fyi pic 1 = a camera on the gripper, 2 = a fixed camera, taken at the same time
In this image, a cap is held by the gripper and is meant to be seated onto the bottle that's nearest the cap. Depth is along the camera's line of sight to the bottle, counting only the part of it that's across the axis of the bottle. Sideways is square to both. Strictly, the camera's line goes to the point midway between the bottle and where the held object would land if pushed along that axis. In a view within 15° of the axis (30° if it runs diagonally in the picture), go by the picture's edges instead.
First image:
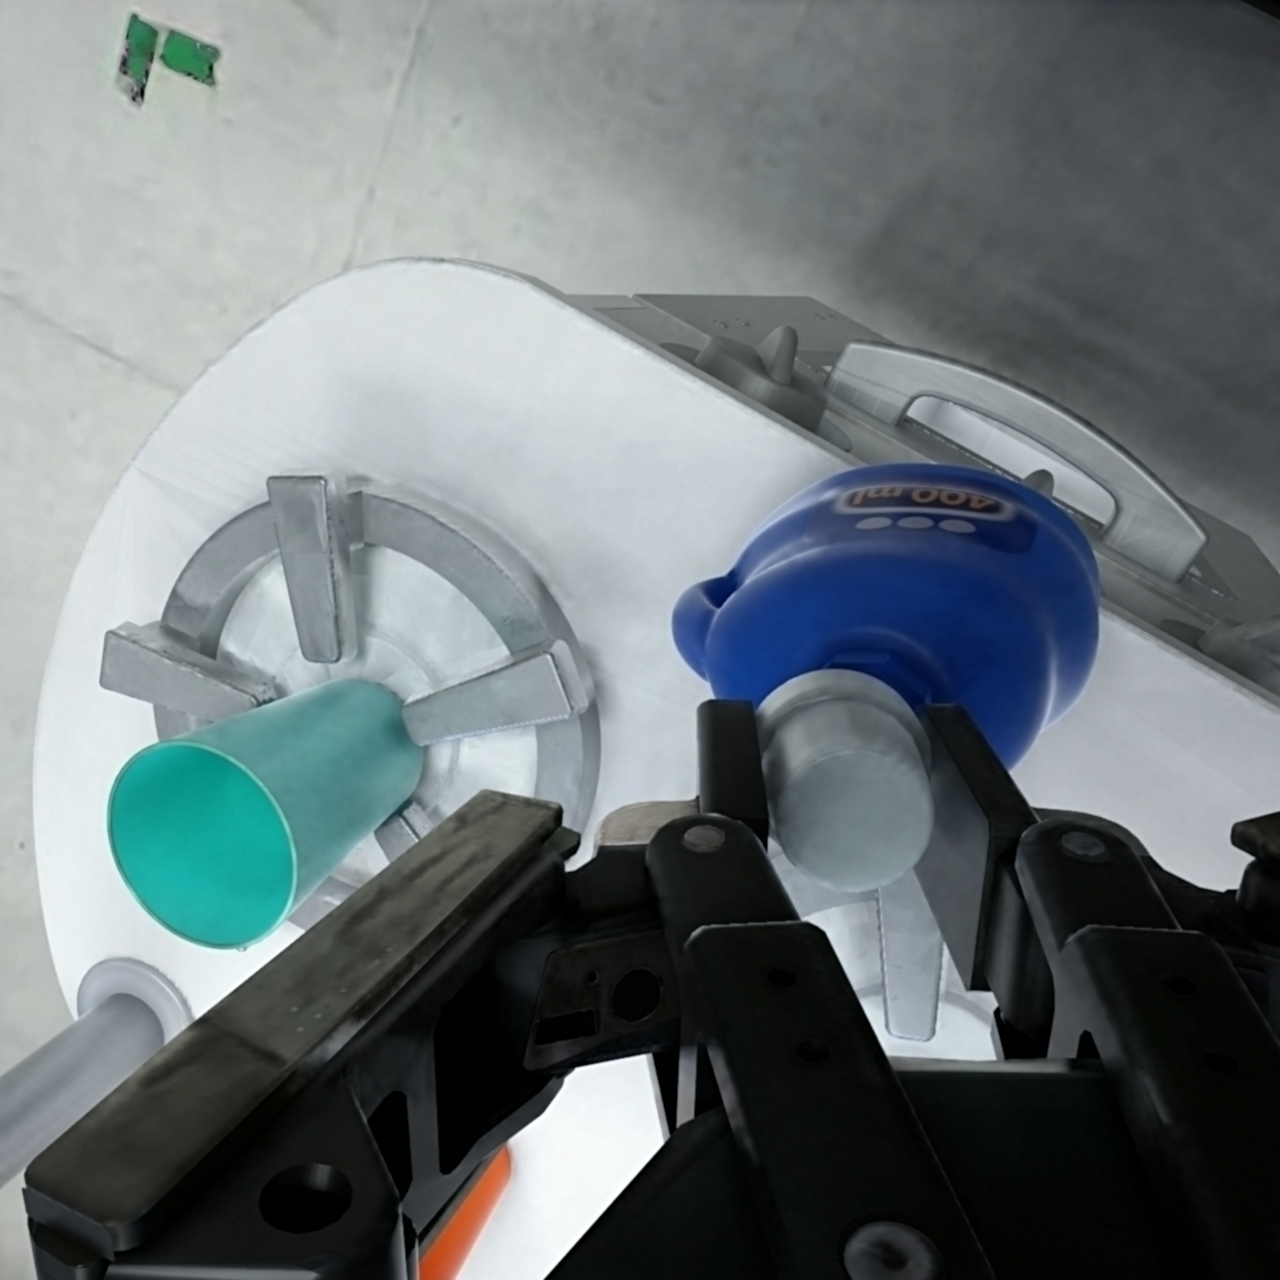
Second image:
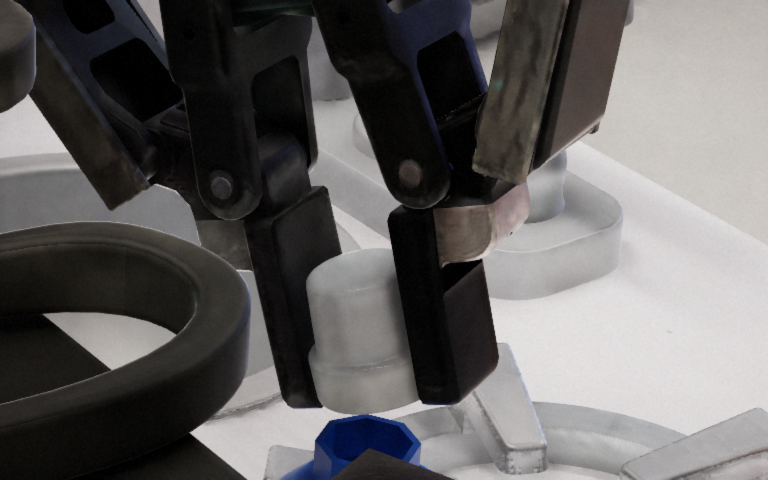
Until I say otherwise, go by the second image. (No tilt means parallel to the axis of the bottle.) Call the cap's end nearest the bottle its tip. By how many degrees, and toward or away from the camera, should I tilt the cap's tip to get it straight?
5 degrees, away from the camera.

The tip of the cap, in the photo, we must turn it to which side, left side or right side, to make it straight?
left

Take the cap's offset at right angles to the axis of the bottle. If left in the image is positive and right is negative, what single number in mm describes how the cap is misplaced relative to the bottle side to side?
-2.2 mm

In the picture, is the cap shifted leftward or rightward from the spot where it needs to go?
It's shifted rightward.

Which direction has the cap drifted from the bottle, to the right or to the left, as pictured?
It has drifted to the right.
